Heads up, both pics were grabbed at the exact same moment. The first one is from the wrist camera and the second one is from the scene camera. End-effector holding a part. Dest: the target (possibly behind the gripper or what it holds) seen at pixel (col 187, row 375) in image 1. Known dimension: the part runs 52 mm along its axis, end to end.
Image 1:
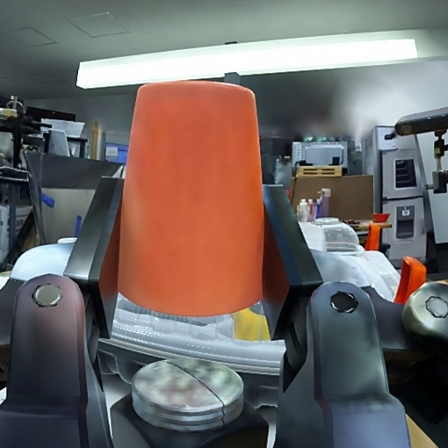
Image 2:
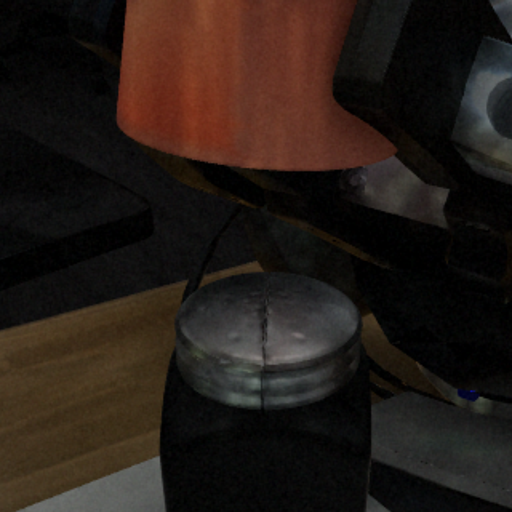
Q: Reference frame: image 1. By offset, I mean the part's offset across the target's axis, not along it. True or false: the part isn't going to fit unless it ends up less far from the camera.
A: True
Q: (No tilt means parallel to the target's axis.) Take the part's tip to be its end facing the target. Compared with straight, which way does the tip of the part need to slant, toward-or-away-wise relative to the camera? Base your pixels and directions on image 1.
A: Toward the camera
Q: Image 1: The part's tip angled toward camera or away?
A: away
